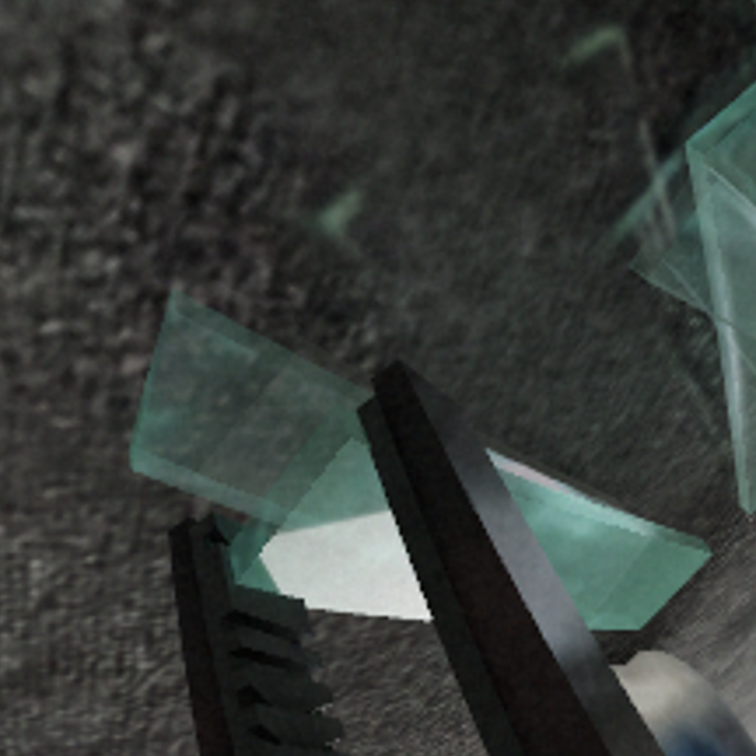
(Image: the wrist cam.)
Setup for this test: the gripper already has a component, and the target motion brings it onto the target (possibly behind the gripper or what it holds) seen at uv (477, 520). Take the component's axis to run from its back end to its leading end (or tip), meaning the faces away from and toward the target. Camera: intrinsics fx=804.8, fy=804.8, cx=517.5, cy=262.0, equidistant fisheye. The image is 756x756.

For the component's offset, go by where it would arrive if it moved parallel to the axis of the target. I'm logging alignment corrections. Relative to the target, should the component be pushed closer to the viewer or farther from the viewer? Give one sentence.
It should be pushed farther from the viewer.
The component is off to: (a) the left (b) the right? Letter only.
b
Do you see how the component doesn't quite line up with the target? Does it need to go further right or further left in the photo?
It needs to go further left.
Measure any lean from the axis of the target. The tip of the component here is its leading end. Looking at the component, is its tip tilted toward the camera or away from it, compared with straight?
toward
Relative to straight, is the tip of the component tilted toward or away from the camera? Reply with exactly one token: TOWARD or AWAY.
TOWARD
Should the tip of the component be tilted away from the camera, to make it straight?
Yes
